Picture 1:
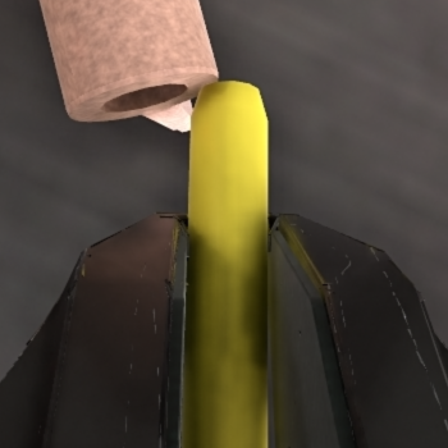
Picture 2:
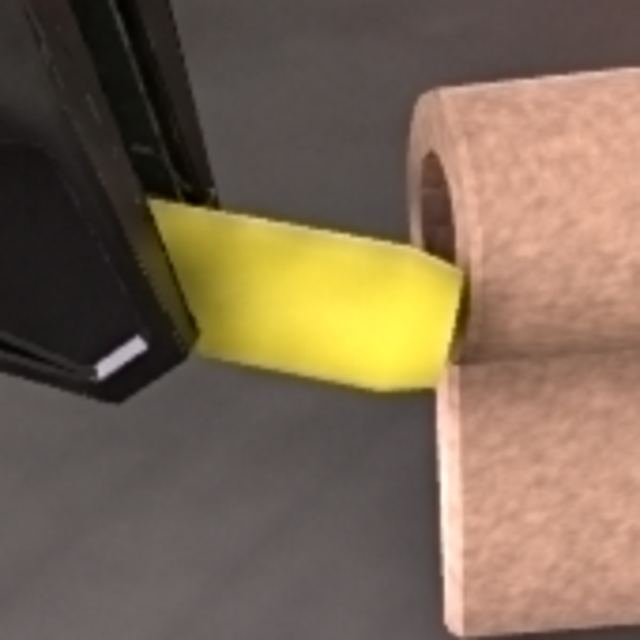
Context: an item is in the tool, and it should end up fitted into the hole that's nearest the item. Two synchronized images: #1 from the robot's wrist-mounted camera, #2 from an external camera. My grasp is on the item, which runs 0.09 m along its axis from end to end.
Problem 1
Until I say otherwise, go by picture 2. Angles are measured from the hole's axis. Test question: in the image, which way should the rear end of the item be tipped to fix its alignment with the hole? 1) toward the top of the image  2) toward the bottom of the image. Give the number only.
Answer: 2
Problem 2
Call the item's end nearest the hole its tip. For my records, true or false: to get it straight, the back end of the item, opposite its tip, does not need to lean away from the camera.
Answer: True
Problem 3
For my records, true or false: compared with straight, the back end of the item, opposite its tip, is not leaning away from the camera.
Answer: False
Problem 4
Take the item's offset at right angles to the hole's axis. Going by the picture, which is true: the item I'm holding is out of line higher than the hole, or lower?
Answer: lower
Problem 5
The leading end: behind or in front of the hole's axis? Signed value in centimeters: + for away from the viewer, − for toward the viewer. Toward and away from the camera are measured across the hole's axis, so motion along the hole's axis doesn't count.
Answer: -0.72
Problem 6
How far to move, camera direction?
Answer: 7.2 mm away from the camera.
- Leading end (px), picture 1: (229, 93)
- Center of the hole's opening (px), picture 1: (144, 98)
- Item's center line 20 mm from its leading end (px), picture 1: (227, 273)
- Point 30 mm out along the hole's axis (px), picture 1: (216, 375)
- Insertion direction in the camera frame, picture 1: [-0.26, -0.95, 0.14]
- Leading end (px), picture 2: (450, 329)
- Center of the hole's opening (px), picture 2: (437, 228)
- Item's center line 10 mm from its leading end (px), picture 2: (272, 295)
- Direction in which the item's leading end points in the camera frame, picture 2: [0.95, 0.20, -0.24]
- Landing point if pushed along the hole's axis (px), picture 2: (474, 326)
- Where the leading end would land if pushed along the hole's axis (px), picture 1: (226, 81)
